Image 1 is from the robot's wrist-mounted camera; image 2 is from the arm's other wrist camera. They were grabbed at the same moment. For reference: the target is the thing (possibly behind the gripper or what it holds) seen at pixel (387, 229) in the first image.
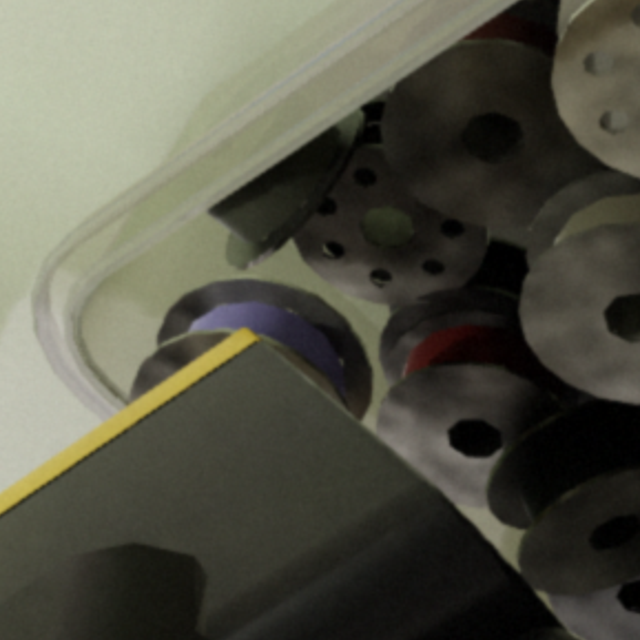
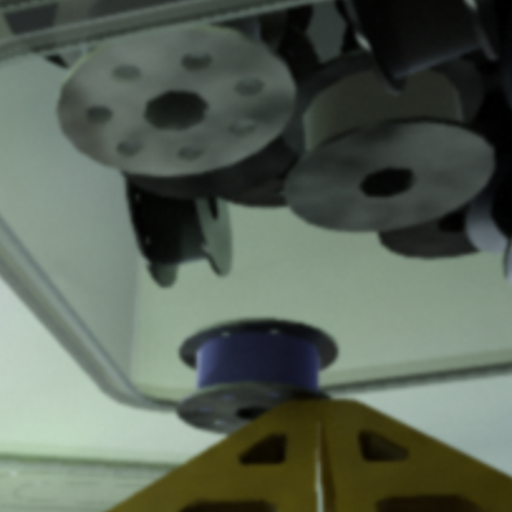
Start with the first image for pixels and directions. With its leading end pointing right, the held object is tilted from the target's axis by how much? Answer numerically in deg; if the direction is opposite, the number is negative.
3.7
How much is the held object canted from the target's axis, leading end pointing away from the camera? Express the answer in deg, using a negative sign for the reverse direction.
4.3
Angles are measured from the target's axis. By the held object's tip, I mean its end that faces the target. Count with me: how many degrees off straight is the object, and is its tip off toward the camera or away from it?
4.3 degrees, away from the camera.
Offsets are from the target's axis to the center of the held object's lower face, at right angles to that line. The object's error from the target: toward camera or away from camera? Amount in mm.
Away from camera, 1.4 mm.
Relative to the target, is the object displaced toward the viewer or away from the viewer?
Away from the viewer
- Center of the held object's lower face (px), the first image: (264, 366)
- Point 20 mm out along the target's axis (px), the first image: (357, 360)
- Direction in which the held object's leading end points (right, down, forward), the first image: [0.26, -0.48, 0.84]
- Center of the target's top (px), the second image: (282, 167)
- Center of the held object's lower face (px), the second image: (257, 350)
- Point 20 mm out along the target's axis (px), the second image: (297, 307)
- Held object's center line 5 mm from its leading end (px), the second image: (257, 386)
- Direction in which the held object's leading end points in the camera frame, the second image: [0.04, -0.96, 0.29]
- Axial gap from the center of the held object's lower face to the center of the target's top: 22.6 mm
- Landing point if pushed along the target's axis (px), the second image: (243, 197)
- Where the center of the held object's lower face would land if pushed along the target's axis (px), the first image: (306, 218)
